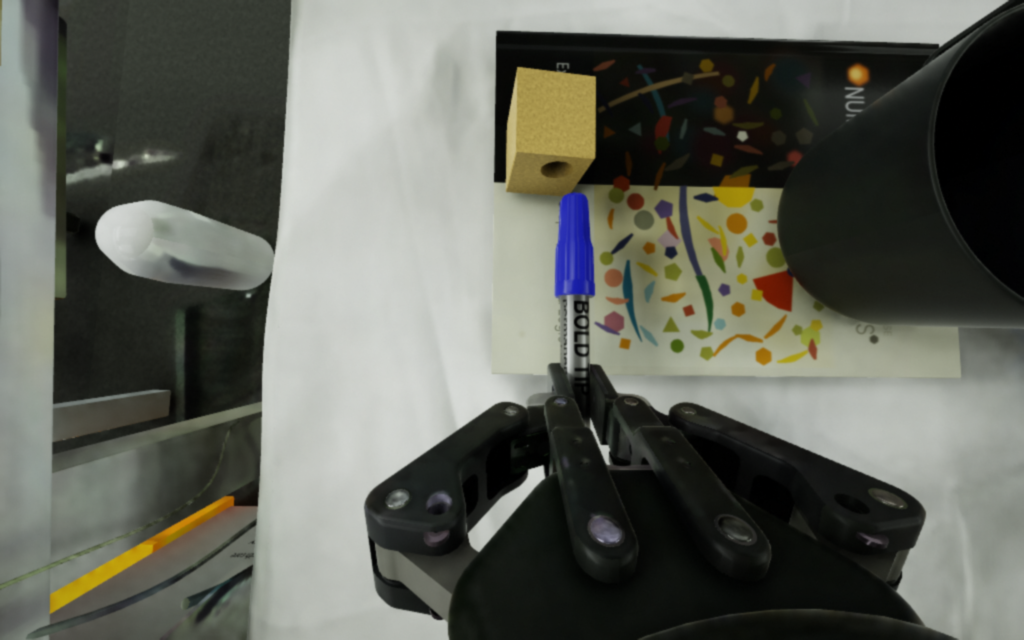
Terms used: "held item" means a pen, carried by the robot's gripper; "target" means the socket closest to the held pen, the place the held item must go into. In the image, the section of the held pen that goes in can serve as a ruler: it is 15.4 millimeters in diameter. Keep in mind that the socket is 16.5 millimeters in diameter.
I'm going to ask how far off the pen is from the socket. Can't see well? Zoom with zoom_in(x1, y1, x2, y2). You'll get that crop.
zoom_in(480, 100, 680, 300)
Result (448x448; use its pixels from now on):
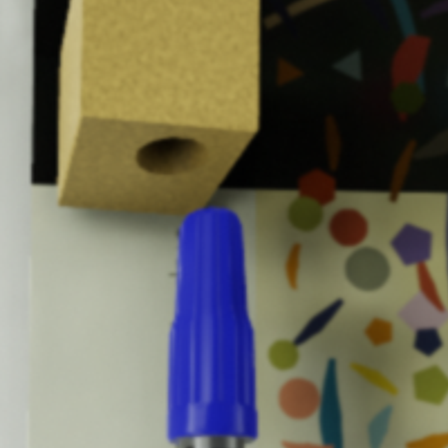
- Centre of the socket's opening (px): [172, 157]
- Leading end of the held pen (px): [210, 219]
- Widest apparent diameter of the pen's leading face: 61 px
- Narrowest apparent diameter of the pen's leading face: 26 px
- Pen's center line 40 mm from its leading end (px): [211, 395]
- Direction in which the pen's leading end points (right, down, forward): [0.01, -1.00, 0.09]
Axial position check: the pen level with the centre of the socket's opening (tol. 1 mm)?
No
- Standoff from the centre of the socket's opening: 15.1 mm
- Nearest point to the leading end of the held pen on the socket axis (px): [171, 222]
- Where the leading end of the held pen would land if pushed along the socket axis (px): [211, 153]
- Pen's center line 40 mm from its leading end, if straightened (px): [209, 396]
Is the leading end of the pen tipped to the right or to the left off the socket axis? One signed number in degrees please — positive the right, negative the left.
-1
